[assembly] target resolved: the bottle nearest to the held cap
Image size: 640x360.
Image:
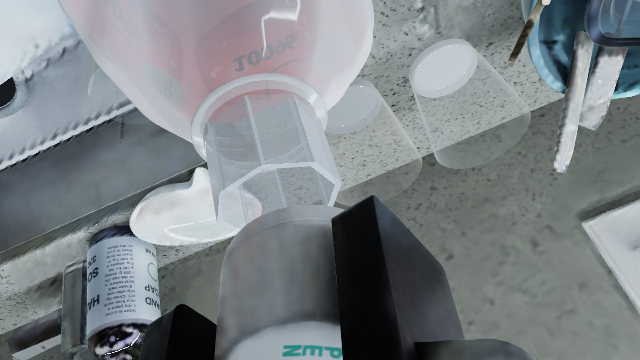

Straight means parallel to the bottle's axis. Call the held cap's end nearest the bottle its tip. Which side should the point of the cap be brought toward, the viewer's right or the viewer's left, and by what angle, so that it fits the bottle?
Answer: The viewer's left, 11°
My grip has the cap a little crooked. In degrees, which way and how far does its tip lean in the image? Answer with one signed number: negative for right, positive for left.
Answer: -11°
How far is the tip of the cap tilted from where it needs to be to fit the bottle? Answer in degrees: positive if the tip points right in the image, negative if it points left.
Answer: +11°
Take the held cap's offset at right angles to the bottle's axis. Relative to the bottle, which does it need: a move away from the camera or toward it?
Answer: away
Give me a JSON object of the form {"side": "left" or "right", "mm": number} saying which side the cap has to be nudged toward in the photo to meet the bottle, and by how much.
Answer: {"side": "left", "mm": 3}
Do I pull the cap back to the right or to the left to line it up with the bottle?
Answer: left
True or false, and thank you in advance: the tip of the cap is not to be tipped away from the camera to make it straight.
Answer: True
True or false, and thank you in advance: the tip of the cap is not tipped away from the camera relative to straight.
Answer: False
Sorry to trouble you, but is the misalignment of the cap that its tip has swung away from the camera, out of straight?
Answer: Yes
